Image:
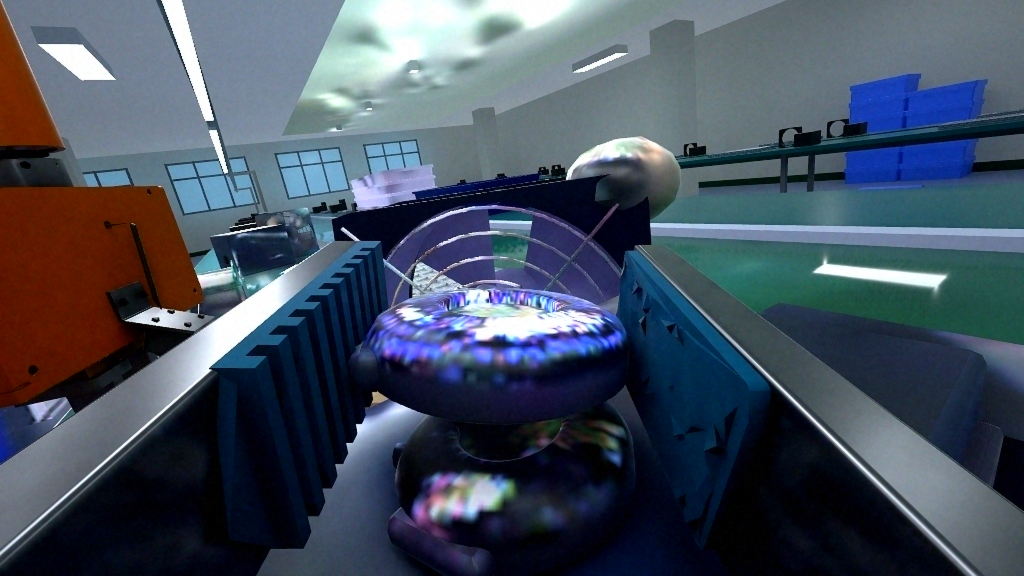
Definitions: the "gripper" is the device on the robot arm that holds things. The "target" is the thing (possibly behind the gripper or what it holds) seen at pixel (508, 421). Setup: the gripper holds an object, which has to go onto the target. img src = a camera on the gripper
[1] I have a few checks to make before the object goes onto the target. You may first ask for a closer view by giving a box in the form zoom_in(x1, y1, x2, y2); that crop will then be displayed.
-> zoom_in(290, 216, 650, 576)
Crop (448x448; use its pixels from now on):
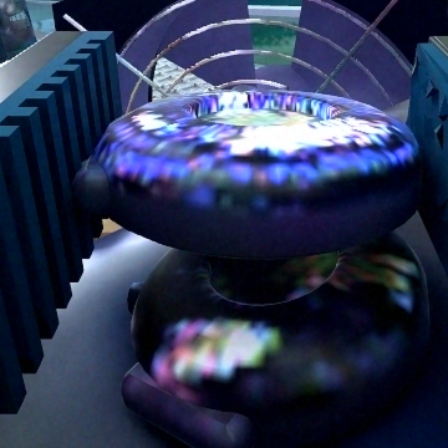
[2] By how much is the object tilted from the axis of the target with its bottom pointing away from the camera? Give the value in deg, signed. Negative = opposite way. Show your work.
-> If it were straight, the object would be seen about 64° from end-on
It's seen about 69° from end-on
Its upper end leans 69 - 64 = 5° away from the camera, so its bottom points towards the camera
So: -5
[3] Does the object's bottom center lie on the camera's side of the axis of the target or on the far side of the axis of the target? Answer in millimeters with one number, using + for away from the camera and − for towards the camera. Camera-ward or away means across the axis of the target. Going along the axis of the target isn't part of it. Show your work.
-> Bottom at (260, 187), target at (272, 255)
Gap along the axis ≈ 11.8 mm
Pushed straight on, it lands at (272, 257)
Its miss has a component of 1.6 px towards the camera
Scale that way ≈ 3.84 px/mm
Offset = 1.6 / 3.84 = 0.4 mm
So: -0.4
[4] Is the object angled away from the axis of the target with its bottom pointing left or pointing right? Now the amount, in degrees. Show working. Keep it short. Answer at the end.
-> Bottom at (260, 187)
10 mm back along its center line: (261, 121)
If it were straight, that would be at (248, 123)
The difference has a component of 13.0 px right
At about 7.09 px/mm, that's 13.0 / 7.09 = 1.8 mm
Its upper end leans asin(1.8 / 10) = 10° that way, so its bottom points left
So: Left, 10°
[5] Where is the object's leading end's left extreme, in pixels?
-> (101, 190)
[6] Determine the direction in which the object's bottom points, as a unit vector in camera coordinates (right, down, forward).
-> [-0.02, 0.98, 0.18]
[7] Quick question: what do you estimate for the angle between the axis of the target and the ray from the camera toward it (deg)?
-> 56°
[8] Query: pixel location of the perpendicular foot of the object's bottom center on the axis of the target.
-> (260, 186)
